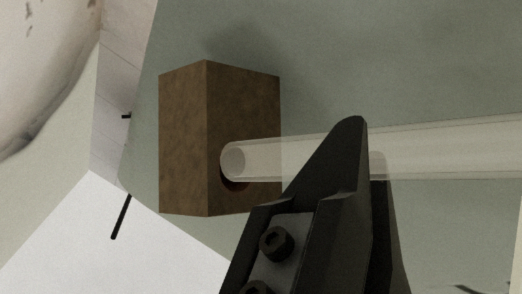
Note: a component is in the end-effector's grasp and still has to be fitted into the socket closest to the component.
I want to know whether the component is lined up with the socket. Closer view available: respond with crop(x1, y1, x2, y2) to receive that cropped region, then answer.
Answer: crop(130, 20, 360, 250)
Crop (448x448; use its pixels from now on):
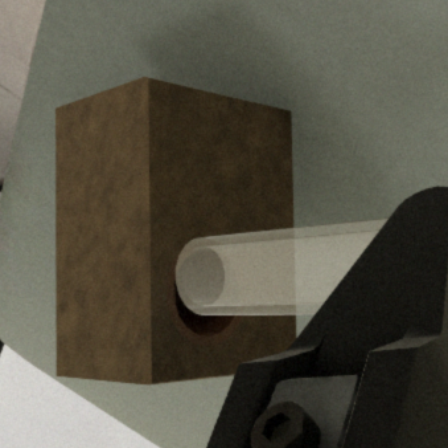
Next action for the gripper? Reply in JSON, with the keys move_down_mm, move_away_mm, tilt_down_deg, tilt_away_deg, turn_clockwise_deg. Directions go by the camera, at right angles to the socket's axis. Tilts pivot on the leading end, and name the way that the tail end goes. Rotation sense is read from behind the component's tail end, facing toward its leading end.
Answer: {"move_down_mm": 2.8, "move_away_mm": 7.1, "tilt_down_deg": 0, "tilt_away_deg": -3, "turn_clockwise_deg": 0}
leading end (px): (204, 276)
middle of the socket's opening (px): (207, 292)
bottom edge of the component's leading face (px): (205, 315)
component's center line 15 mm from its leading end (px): (273, 272)
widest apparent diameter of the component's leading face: 77 px
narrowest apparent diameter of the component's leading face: 55 px
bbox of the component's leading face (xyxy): [175, 237, 230, 315]
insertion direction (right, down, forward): [-0.71, 0.06, 0.70]
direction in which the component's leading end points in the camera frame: [-0.75, 0.06, 0.66]
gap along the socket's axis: 0.007 m
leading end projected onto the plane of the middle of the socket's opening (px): (176, 277)
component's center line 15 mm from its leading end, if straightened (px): (269, 272)
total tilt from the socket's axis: 3 deg
